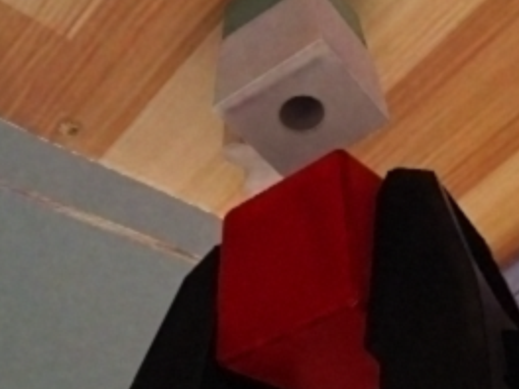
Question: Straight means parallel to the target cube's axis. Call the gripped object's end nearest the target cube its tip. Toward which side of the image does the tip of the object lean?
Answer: Right
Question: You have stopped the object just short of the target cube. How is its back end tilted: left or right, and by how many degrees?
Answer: Left, 3°
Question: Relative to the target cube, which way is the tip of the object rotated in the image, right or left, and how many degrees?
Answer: Right, 3 degrees
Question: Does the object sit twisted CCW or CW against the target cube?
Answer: It sits twisted 6° CCW.
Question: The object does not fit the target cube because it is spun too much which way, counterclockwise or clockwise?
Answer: counterclockwise
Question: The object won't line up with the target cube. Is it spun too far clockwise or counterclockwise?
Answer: It's spun 6° too far counterclockwise.
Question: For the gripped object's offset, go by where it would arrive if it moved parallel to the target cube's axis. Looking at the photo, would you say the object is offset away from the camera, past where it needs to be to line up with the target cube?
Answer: Yes
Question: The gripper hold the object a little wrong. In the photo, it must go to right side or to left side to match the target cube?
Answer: Left side
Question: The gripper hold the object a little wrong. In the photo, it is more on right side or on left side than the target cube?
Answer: Right side
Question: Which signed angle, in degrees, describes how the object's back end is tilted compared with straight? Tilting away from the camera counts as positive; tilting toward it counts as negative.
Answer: +9°
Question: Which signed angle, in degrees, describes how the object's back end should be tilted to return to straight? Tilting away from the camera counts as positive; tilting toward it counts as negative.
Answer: -9°
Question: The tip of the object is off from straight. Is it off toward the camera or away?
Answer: toward
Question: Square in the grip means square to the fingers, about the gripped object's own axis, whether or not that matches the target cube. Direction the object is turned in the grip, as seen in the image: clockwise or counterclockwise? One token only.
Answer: counterclockwise
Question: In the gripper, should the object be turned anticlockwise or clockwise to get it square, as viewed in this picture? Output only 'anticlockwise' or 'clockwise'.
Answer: clockwise
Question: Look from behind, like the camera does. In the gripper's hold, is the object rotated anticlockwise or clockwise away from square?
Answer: It's rotated anticlockwise by 6 degrees.
